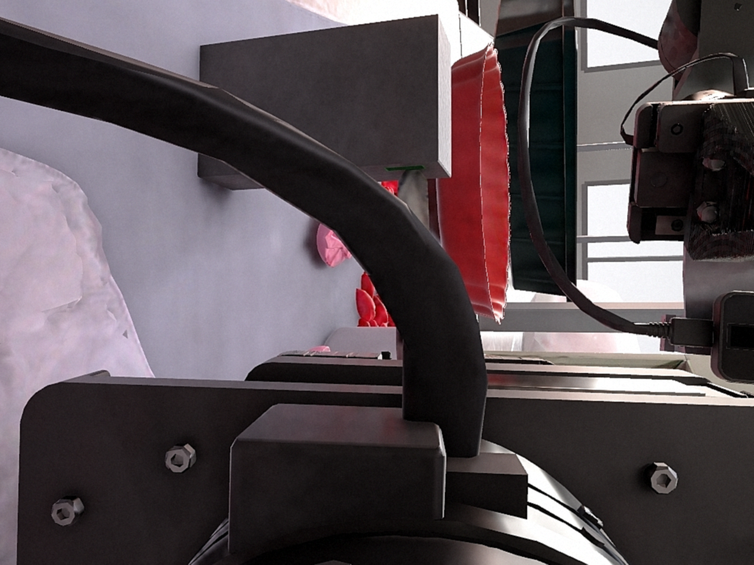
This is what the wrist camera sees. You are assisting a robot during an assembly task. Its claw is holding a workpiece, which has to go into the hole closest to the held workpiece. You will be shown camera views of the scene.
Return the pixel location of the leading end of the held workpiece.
[412, 170]
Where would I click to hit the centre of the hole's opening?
[404, 168]
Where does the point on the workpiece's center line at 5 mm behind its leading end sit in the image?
[412, 187]
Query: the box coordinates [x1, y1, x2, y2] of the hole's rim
[385, 165, 424, 170]
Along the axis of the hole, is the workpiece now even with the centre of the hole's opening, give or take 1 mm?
Yes
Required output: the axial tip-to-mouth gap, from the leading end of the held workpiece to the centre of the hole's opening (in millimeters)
0
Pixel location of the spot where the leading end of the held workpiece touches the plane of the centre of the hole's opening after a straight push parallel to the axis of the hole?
[412, 169]
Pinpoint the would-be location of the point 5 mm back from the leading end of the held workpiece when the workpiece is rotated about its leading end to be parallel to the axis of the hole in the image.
[412, 187]
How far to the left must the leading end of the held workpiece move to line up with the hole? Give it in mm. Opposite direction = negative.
2
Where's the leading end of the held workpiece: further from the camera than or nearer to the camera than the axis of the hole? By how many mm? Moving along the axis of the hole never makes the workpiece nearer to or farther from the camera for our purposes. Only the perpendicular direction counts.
1 mm further
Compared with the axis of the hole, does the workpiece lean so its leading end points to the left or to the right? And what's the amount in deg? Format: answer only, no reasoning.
0°
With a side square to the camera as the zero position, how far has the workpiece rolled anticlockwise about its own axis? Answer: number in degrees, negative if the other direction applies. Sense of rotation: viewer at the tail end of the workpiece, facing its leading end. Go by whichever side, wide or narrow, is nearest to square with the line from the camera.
-1
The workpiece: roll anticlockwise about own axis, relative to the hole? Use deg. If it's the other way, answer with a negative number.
-13
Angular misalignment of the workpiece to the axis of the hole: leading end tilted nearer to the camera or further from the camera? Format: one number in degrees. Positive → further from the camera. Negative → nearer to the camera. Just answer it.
-2
